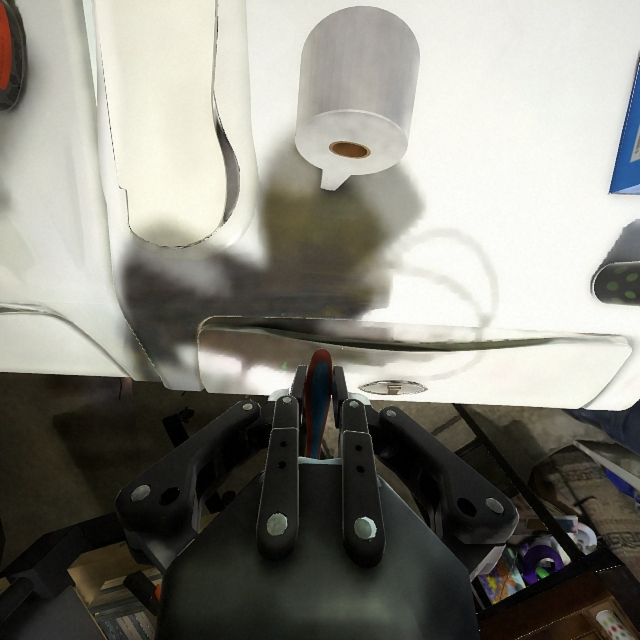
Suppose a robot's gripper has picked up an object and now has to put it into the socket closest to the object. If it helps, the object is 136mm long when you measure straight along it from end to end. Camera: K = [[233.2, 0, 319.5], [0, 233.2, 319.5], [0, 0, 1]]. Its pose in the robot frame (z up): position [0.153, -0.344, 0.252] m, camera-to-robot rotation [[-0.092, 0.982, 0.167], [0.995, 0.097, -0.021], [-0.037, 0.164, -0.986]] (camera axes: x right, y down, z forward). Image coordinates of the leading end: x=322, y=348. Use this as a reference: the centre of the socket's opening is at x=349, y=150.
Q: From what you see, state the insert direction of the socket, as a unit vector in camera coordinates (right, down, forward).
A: [0.10, -0.98, -0.17]
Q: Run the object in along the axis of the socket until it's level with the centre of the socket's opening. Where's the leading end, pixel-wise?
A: x=344, y=139
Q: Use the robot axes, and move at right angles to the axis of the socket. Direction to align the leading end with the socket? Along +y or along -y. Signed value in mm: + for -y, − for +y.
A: -4.3
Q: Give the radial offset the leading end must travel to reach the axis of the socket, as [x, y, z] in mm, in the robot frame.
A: [0.0, 4.3, -11.5]
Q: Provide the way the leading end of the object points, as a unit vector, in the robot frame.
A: [-0.97, 0.00, -0.26]
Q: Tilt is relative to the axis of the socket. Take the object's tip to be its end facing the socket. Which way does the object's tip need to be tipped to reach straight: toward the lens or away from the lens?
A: Toward the lens, by 15°.
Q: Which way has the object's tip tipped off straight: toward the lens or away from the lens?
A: Away from the lens, by 15°.
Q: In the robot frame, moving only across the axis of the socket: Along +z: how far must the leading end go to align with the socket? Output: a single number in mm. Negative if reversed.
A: -11.5
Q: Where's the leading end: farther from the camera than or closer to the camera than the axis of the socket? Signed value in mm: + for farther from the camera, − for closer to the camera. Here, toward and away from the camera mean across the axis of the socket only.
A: -11.6
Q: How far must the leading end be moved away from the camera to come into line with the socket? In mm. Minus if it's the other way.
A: 11.6
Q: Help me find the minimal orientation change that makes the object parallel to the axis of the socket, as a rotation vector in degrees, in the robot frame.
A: [0, 15, 0]
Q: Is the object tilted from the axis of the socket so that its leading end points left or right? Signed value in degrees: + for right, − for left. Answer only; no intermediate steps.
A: -1
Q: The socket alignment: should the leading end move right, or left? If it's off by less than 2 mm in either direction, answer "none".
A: Right
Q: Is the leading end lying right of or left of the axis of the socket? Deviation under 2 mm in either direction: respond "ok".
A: Left
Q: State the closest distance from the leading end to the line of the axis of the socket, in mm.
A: 12.3 mm
